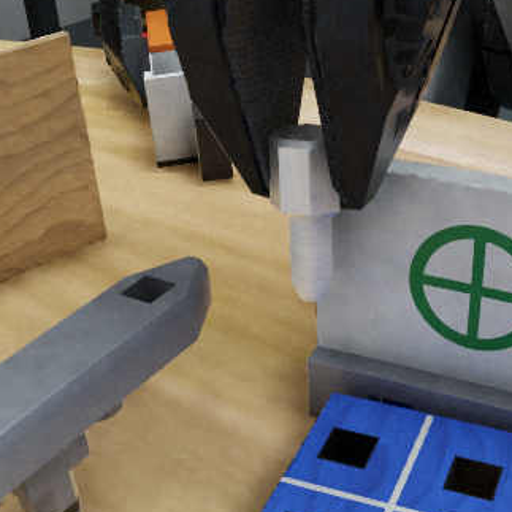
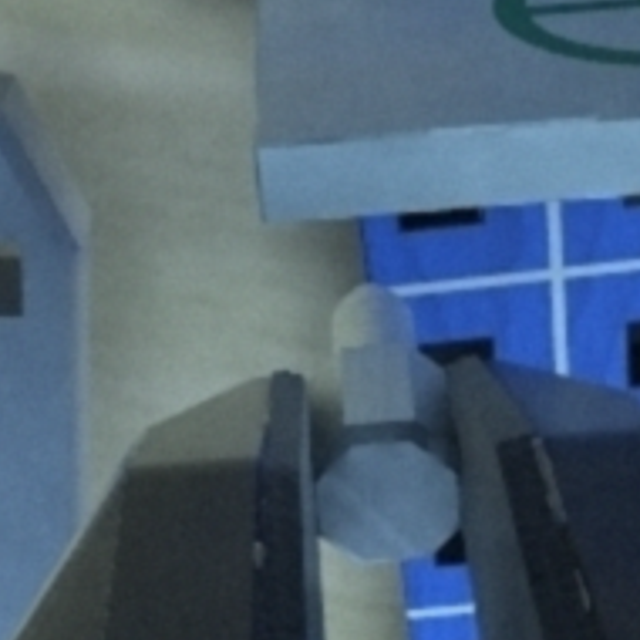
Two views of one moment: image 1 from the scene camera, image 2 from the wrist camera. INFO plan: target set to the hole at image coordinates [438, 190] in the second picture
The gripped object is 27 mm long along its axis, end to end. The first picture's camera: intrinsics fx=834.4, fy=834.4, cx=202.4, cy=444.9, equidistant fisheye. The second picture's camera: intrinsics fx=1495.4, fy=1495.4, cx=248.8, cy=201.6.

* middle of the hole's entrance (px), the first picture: (348, 447)
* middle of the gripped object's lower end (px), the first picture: (312, 296)
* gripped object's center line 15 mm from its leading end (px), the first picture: (309, 208)
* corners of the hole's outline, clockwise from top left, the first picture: (335, 428), (377, 438), (363, 467), (319, 456)
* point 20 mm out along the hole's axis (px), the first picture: (348, 351)
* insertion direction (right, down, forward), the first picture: [0.11, 0.75, 0.65]
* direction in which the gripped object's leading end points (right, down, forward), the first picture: [0.08, 0.80, 0.59]
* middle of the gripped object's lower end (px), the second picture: (371, 305)
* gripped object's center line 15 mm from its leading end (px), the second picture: (379, 403)
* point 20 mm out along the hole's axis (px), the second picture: (461, 301)
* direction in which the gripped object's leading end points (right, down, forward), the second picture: [0.04, -0.41, 0.91]
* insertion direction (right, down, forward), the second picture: [0.01, -0.48, 0.88]
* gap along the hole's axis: 26 mm
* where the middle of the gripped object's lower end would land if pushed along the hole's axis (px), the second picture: (355, 160)
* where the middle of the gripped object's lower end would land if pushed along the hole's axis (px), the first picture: (316, 422)
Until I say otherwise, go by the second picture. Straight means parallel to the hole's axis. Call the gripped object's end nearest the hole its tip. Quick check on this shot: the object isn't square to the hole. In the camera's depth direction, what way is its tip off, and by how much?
Away from the camera, 4.5°
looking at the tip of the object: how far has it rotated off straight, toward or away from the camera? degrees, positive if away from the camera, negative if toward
+4.5°
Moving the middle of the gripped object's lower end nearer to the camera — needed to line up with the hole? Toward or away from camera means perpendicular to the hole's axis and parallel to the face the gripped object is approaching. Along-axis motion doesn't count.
no
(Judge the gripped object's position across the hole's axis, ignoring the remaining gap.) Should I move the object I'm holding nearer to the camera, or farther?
I should move it farther.
